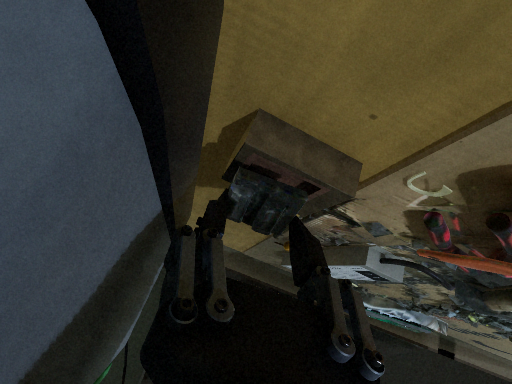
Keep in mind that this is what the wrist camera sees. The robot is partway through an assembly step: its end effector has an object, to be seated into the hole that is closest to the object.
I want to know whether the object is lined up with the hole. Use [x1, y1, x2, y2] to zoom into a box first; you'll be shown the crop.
[200, 100, 400, 300]
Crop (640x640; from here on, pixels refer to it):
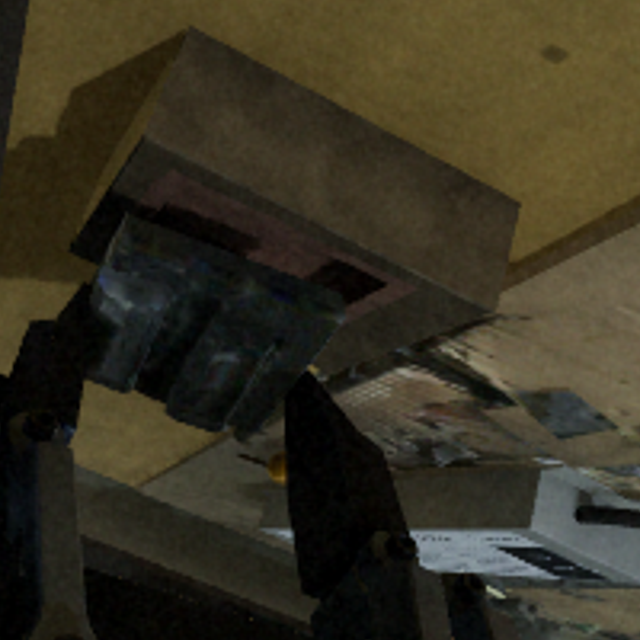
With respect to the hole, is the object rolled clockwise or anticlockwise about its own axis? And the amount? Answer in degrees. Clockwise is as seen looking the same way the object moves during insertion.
1 degree anticlockwise
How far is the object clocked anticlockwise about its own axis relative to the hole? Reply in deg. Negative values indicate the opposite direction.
+1
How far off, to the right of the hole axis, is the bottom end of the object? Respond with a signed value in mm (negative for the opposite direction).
-8.7
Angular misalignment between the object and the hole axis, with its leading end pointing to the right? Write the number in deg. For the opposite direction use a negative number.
-11
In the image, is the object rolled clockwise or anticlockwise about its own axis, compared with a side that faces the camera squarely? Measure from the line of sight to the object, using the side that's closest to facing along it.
Clockwise
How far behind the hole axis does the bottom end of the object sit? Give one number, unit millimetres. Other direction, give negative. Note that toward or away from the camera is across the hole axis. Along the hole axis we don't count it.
-6.3
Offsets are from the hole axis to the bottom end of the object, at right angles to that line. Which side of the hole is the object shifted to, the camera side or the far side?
The camera side, 6.3 mm.
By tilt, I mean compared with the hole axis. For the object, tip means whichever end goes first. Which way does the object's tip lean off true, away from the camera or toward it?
Away
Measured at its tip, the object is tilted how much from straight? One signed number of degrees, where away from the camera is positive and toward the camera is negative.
+30°
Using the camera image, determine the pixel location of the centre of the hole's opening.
(252, 263)
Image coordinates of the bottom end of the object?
(196, 314)
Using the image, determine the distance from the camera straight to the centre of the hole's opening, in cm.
22.1 cm
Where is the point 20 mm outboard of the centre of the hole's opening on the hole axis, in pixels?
(227, 333)
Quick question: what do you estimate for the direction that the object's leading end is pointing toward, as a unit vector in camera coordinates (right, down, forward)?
[0.05, -0.63, 0.78]
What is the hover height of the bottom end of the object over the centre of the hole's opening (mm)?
20.5
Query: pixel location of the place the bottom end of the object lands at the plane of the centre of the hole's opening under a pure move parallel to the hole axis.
(223, 241)
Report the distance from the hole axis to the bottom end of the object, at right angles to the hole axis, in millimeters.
10.8
